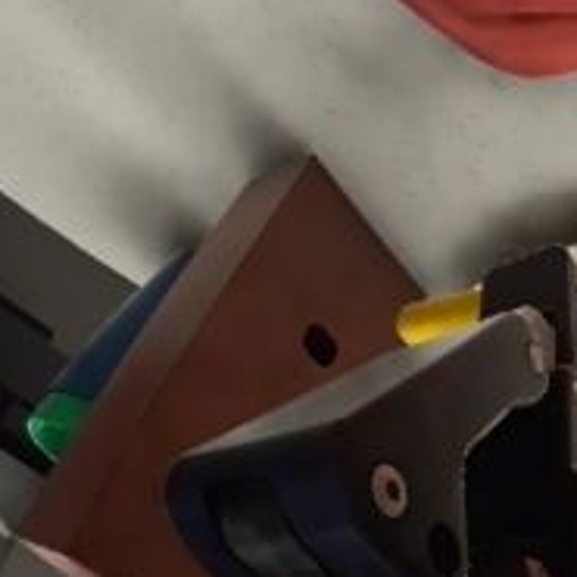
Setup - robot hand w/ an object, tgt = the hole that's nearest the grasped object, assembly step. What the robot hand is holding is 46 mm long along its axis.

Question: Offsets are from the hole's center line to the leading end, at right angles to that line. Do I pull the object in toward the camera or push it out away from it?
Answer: Push it out away from the camera, 4.5 mm.

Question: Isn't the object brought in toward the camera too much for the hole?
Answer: Yes
